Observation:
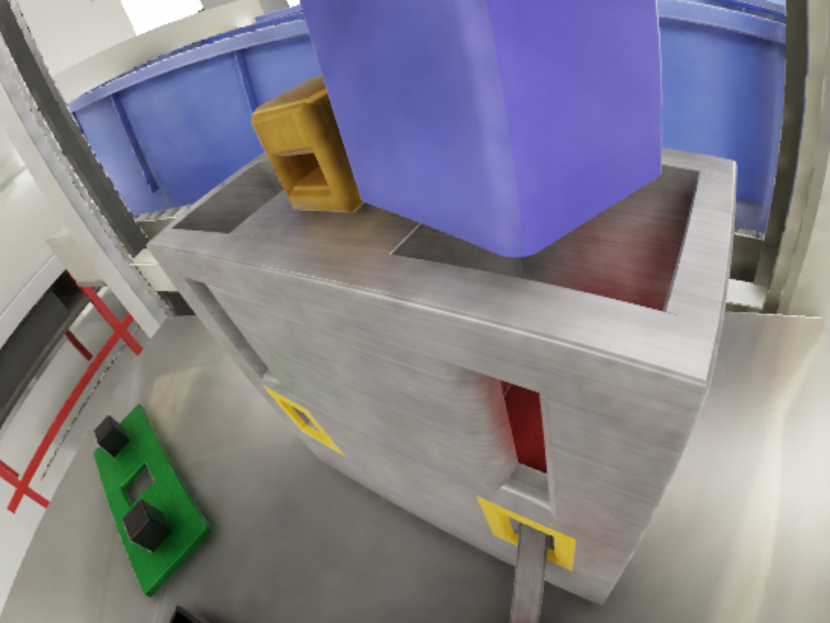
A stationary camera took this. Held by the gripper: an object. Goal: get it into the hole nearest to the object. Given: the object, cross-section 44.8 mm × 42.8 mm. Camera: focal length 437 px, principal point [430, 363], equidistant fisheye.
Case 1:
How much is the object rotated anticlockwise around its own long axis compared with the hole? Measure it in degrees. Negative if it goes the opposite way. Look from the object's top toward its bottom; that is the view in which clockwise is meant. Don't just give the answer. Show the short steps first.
Across its bottom, its midline runs from [418, 224] to [575, 149]
Matched to the hole, that would run from [447, 230] to [549, 145]
So it's rolled about 17° clockwise
=> -17
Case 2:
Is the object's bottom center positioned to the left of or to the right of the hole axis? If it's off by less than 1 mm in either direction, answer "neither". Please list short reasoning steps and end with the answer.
Bottom at [508, 179], hole at [560, 202]
Gap along the axis ≈ 4.3 mm
Pushed straight in, it lands at [512, 198]
Its miss has a component of 47.2 px to the left
Scale that way ≈ 5.25 px/mm
Offset = 47.2 / 5.25 = 9.0 mm
=> Left
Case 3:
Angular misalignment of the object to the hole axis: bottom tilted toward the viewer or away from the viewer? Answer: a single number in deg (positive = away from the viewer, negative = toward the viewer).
-5
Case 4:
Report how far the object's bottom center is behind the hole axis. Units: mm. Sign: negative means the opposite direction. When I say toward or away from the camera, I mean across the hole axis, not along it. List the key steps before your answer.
Bottom at [508, 179], hole at [560, 202]
Gap along the axis ≈ 4.3 mm
Pushed straight in, it lands at [512, 198]
Its miss has a component of 8.8 px away from the viewer
Scale that way ≈ 2.52 px/mm
Offset = 8.8 / 2.52 = 3.5 mm
=> 3.5
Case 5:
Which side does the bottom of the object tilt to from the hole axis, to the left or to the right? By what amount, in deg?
Left, 3°
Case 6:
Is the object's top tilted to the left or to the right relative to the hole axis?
Right
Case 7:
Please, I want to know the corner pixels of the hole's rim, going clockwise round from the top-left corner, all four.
[390, 253], [500, 148], [699, 170], [664, 310]
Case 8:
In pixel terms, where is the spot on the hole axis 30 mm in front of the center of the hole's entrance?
[536, 41]
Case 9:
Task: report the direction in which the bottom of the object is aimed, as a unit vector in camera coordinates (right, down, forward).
[0.21, 0.70, 0.68]
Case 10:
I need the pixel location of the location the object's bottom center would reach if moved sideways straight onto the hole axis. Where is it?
[558, 181]
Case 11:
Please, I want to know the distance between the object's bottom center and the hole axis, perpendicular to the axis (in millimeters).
9.7 mm
